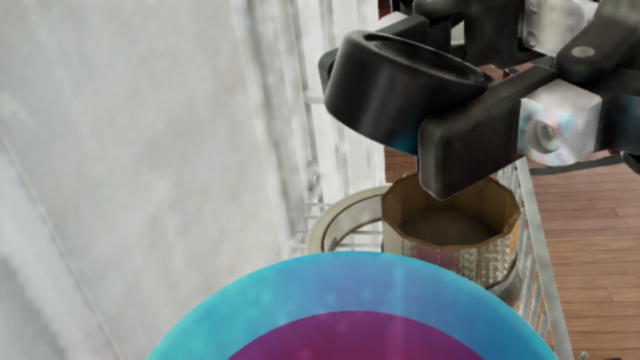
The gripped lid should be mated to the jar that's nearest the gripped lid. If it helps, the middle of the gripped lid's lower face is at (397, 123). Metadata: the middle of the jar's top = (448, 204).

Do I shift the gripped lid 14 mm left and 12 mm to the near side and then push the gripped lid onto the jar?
No. That move goes the wrong way. Tilt the gripped lid's rear end 22° left and 12° to the near side, pivoting on its leading end. Shift the gripped lid 14 mm right and 12 mm to the near side. Then push it straight on.
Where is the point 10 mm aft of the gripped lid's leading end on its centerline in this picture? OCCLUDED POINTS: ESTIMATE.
(410, 90)
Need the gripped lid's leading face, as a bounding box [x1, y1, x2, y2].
[323, 92, 472, 161]
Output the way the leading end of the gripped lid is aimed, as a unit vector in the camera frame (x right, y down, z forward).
[-0.29, 0.86, 0.43]
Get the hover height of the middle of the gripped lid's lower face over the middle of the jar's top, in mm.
20
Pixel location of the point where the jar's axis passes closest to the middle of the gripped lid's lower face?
(450, 143)
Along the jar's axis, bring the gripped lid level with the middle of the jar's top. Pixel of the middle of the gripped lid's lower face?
(399, 181)
